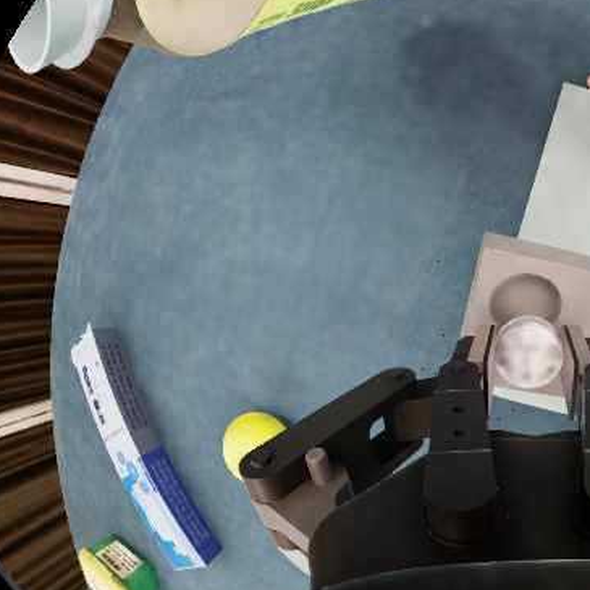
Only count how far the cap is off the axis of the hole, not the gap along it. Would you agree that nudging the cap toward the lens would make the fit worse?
No

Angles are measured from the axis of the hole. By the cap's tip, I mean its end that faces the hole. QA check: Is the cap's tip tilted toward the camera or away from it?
The tip is tilted 21° away from the camera.

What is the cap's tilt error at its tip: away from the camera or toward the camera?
The tip is off by 21° away from the camera.
